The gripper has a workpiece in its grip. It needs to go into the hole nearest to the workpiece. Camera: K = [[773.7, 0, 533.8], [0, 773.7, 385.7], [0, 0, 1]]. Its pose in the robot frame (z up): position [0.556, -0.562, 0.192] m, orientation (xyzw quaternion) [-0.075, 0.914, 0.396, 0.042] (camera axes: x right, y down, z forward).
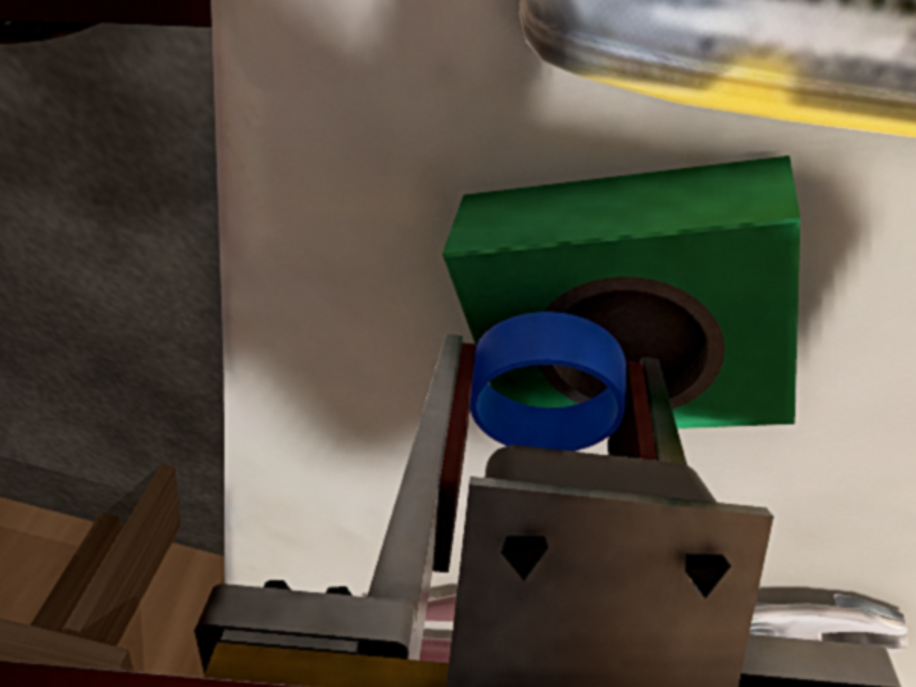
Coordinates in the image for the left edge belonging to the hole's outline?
(548, 342)

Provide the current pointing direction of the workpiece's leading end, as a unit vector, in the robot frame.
[0.11, -0.07, -0.99]

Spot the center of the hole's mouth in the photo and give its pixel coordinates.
(627, 352)

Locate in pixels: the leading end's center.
(548, 365)

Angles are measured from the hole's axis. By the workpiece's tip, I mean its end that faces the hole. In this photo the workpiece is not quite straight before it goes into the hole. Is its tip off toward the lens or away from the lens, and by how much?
Toward the lens, 4°

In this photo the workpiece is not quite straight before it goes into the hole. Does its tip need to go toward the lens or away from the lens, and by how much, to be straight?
Away from the lens, 4°

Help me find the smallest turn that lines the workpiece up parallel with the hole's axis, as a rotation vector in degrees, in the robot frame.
[4, 6, 0]

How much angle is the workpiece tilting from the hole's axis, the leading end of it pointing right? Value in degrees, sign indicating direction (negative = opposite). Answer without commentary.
-6

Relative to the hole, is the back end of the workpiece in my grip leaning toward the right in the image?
Yes

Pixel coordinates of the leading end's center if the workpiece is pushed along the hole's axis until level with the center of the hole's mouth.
(553, 339)

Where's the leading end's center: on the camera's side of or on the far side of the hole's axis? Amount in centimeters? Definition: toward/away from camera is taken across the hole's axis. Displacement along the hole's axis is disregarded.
0.11 cm to the camera's side

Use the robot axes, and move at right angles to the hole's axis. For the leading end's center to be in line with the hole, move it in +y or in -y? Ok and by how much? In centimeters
0.00 cm

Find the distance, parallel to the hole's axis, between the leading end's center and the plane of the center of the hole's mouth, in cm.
0.82 cm

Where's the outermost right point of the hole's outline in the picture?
(706, 362)

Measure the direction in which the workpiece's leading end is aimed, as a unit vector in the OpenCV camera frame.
[0.04, -0.77, 0.63]

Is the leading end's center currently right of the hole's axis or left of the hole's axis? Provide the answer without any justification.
Left
